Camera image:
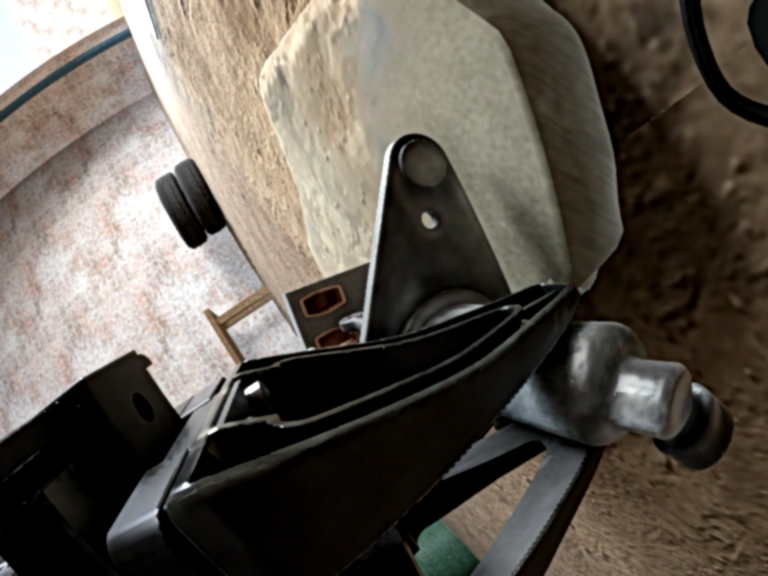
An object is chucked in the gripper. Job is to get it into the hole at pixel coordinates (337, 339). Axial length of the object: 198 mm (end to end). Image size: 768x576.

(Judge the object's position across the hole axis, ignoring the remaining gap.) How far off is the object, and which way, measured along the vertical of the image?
12.2 mm toward the top
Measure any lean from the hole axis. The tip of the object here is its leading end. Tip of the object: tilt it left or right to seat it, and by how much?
Right by 3.4°
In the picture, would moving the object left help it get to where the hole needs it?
Yes
